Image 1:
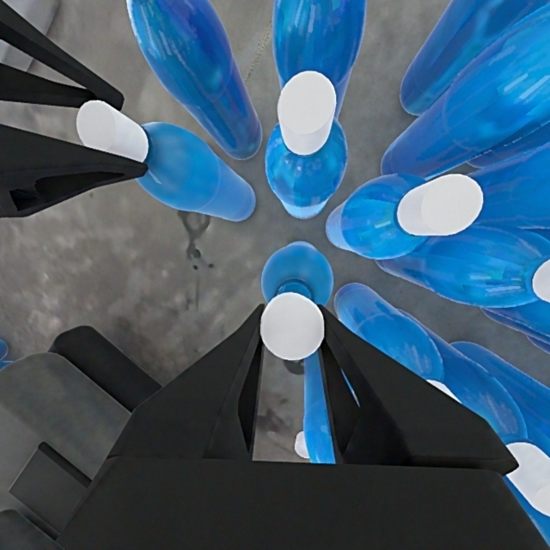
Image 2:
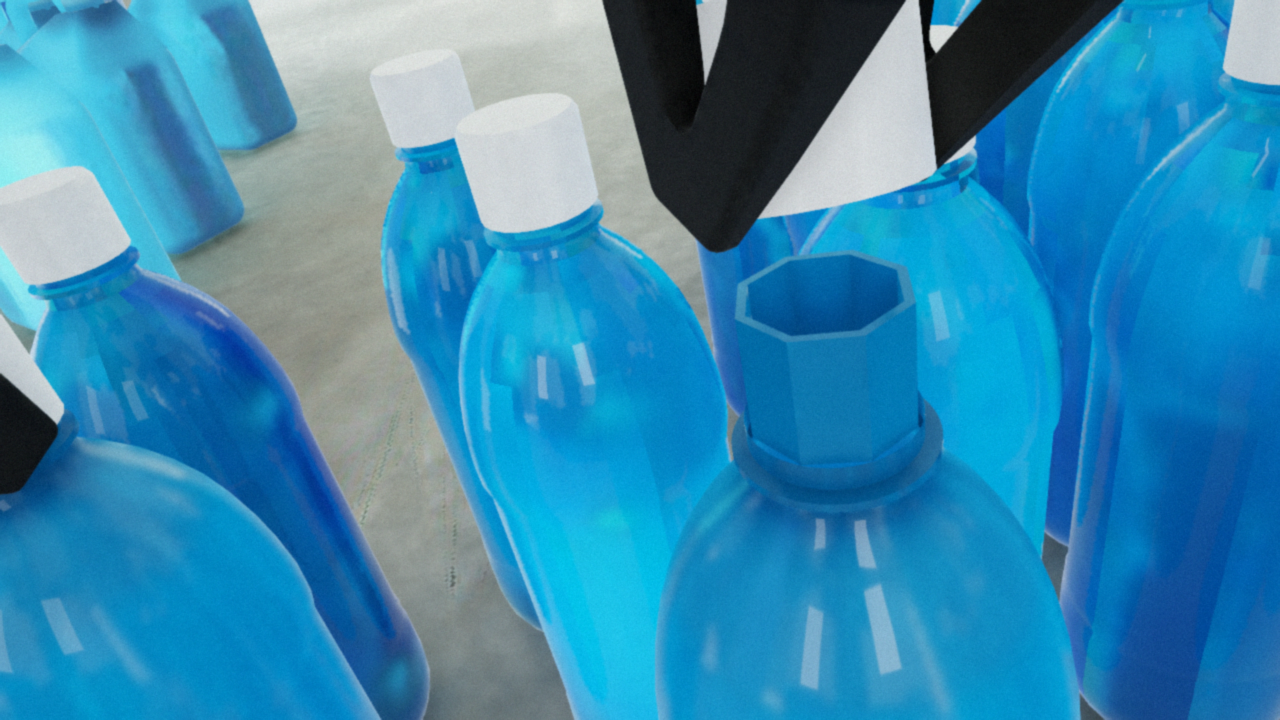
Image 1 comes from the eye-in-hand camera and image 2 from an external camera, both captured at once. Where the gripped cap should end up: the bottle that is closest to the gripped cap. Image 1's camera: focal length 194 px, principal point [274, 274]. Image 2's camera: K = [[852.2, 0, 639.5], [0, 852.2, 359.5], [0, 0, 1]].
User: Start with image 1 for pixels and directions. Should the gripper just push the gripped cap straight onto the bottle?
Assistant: No. Swing the gripped cap's back end 4° left and 14° to the far side, pivoting on its leading end. Then guide it straight on.
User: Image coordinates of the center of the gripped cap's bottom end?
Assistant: [290, 318]
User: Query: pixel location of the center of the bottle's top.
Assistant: [292, 309]
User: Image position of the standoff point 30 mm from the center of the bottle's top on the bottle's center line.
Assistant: [288, 330]
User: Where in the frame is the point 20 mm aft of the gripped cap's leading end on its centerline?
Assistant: [292, 326]
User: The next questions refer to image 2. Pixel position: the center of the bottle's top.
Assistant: [821, 292]
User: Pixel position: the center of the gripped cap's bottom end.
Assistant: [810, 190]
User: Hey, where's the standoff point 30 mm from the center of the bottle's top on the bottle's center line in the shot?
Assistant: [803, 74]
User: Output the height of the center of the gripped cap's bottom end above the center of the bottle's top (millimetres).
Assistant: 15 mm
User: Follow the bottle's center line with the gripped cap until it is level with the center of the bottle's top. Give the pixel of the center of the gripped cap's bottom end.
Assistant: [819, 293]
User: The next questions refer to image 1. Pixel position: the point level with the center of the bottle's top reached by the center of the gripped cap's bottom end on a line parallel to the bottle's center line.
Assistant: [291, 309]
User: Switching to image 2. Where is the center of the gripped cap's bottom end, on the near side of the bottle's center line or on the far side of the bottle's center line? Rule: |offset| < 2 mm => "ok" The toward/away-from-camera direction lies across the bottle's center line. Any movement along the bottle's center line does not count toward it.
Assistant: ok
